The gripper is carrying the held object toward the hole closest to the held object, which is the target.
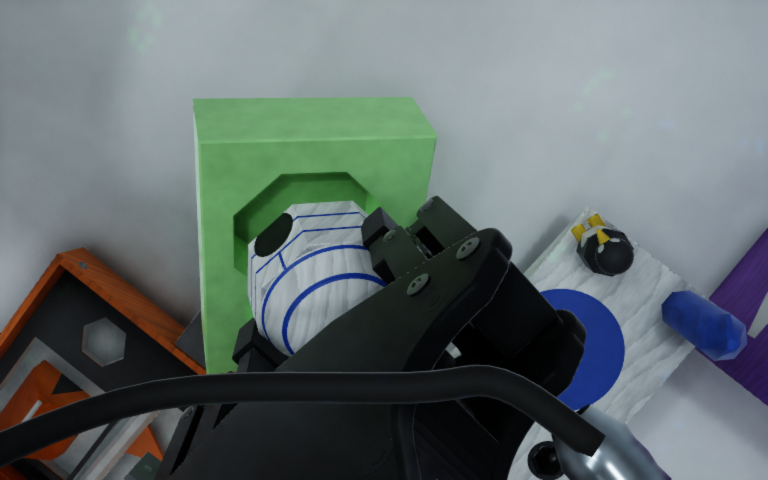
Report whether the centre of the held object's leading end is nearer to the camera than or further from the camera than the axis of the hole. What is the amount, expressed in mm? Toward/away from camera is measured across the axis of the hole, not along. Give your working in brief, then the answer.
Leading end at [318, 262], hole at [310, 237]
Gap along the axis ≈ 9.1 mm
Pushed straight in, it lands at [312, 242]
Its miss has a component of 5.6 px further from the camera
Scale that way ≈ 2.84 px/mm
Offset = 5.6 / 2.84 = 2.0 mm
So: Further, 2.0 mm
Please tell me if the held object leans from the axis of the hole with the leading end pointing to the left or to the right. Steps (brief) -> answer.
Leading end at [318, 262]
20 mm back along its center line: [336, 308]
If it were straight, that would be at [333, 311]
The difference has a component of 3.9 px to the right
At about 4.04 px/mm, that's 3.9 / 4.04 = 1.0 mm
Its back end leans asin(1.0 / 20) = 3° that way, so its leading end points to the left
So: Left
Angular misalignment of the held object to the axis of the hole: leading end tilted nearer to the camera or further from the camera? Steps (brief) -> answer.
If it were straight, the held object would be seen about 40° from end-on
It's seen about 38° from end-on
Its back end leans 40 - 38 = 2° nearer to the camera, so its leading end points further from the camera
So: Further
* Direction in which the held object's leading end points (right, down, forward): [-0.30, -0.54, 0.78]
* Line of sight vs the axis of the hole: 38°
